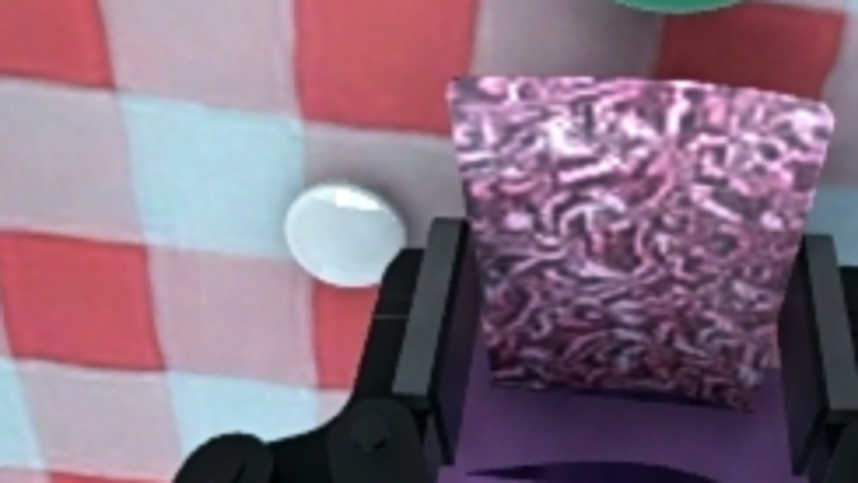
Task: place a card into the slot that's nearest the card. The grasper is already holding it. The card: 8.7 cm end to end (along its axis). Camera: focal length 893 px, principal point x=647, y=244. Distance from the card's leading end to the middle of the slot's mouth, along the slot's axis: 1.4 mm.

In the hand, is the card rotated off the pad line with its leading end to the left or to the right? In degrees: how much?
Right, 0.2 deg

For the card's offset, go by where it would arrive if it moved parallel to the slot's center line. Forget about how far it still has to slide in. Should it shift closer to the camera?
No
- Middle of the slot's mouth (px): x=621, y=386
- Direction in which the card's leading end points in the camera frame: [-0.05, 0.64, 0.77]
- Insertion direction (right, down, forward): [-0.06, 0.64, 0.76]
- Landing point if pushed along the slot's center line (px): x=622, y=397
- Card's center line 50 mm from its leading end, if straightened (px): x=635, y=246
